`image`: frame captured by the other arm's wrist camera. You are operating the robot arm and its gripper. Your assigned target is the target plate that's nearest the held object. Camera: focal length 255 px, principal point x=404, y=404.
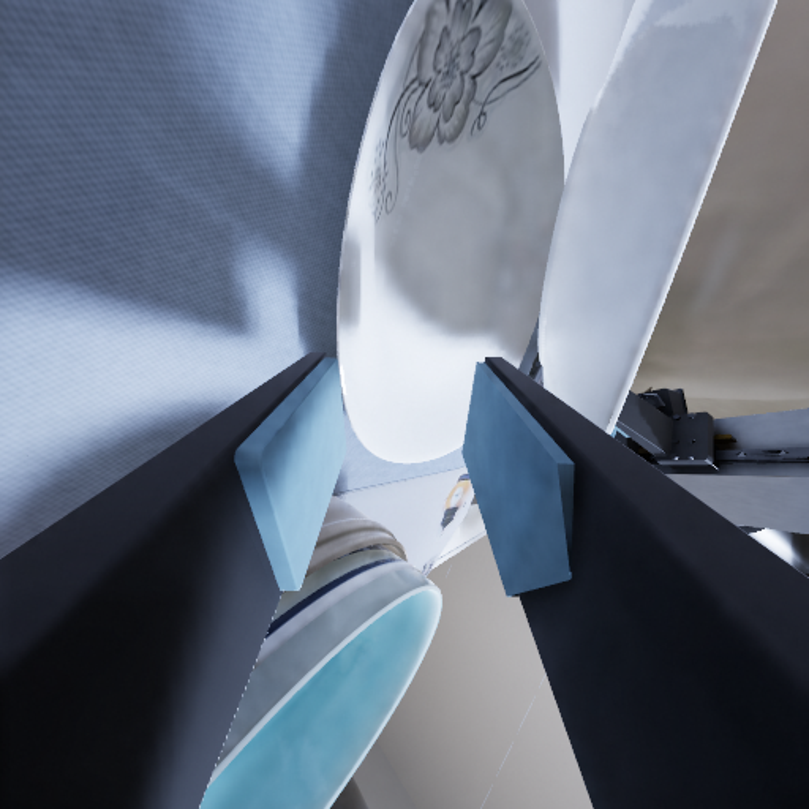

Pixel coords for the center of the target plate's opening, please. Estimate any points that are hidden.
x=487, y=305

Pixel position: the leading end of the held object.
x=574, y=257

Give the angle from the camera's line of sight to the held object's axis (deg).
81.6 degrees

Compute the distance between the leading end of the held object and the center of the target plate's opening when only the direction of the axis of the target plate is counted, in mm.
36.3 mm

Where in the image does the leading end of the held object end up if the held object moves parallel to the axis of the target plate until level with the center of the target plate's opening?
x=506, y=257

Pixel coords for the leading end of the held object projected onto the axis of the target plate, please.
x=550, y=313

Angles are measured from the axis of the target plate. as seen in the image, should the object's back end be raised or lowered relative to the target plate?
it should be lowered.

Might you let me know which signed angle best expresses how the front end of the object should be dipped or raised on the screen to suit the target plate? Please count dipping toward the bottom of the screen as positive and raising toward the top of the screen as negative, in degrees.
-4.3°

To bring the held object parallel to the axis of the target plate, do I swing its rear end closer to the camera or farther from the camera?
closer

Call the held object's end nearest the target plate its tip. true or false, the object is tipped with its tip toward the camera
true

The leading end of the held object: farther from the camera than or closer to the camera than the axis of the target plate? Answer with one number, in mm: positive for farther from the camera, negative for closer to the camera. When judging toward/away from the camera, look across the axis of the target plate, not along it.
+13.0

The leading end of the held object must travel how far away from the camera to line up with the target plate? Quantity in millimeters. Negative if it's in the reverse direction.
-13.0

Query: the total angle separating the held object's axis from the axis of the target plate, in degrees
6.1 degrees
